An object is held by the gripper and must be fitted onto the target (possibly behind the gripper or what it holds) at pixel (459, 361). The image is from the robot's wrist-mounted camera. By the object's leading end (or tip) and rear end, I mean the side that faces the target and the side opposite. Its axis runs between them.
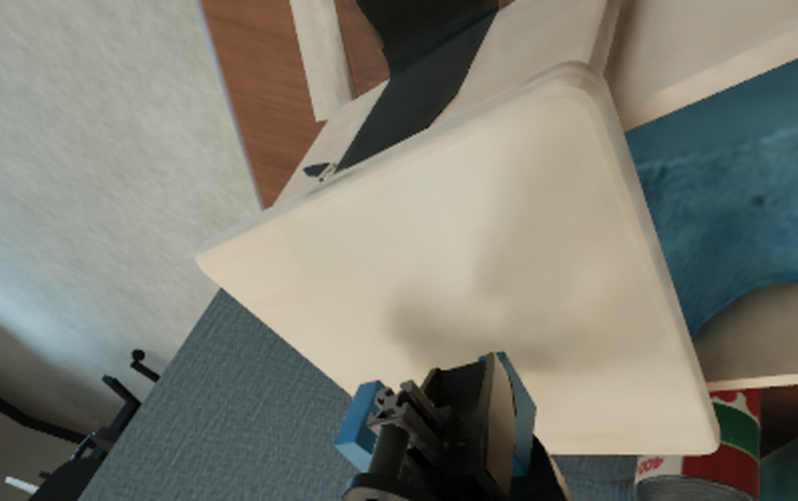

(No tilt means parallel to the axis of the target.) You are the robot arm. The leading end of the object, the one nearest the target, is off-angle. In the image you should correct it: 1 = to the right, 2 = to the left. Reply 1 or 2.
1
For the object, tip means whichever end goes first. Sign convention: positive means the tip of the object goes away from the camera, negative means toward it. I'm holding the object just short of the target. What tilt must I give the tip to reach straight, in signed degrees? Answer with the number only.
-11
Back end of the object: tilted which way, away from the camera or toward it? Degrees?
Toward the camera, 11°
